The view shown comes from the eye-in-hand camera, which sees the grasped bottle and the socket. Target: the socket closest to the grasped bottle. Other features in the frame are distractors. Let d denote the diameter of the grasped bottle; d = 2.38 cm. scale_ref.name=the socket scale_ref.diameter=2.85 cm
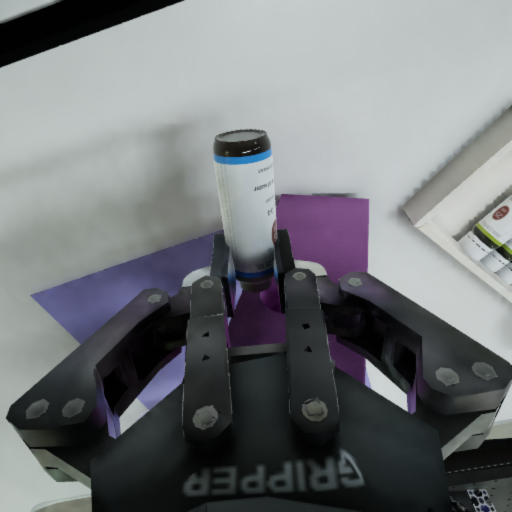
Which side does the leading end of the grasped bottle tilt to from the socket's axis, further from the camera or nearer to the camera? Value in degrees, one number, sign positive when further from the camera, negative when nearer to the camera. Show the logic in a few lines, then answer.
Leading end at (255, 282)
50 mm back along its center line: (246, 186)
If it were straight, that would be at (247, 192)
The difference has a component of 6.3 px further from the camera
At about 1.12 px/mm, that's 6.3 / 1.12 = 5.6 mm
Its rear end leans asin(5.6 / 50) = 6° that way, so its leading end points nearer to the camera
Answer: -6

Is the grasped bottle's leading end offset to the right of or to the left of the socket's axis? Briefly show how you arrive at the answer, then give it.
Leading end at (255, 282), socket at (287, 293)
Gap along the axis ≈ 9.0 mm
Pushed straight in, it lands at (257, 295)
Its miss has a component of 30.8 px to the left
Scale that way ≈ 1.96 px/mm
Offset = 30.8 / 1.96 = 15.7 mm
Answer: left

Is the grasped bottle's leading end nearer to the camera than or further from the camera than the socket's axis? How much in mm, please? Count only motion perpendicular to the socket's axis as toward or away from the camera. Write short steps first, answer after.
Leading end at (255, 282), socket at (287, 293)
Gap along the axis ≈ 9.0 mm
Pushed straight in, it lands at (257, 295)
Its miss has a component of 1.2 px nearer to the camera
Scale that way ≈ 1.37 px/mm
Offset = 1.2 / 1.37 = 0.9 mm
Answer: 0.9 mm nearer

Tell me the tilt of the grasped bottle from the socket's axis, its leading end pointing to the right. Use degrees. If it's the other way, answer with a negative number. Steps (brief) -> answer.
Leading end at (255, 282)
50 mm back along its center line: (246, 186)
If it were straight, that would be at (247, 192)
The difference has a component of 1.6 px to the left
At about 2.39 px/mm, that's 1.6 / 2.39 = 0.7 mm
Its rear end leans asin(0.7 / 50) = 1° that way, so its leading end points to the right
Answer: +1

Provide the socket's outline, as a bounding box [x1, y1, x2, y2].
[260, 274, 316, 313]

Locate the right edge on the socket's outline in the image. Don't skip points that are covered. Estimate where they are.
(315, 291)

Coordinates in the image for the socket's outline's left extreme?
(259, 294)

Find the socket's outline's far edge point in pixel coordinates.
(285, 274)

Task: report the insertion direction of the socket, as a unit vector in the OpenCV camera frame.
[0.07, 0.79, 0.61]

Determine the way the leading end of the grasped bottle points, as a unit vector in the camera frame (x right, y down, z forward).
[0.08, 0.85, 0.52]

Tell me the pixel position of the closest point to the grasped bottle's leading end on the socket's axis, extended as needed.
(287, 279)
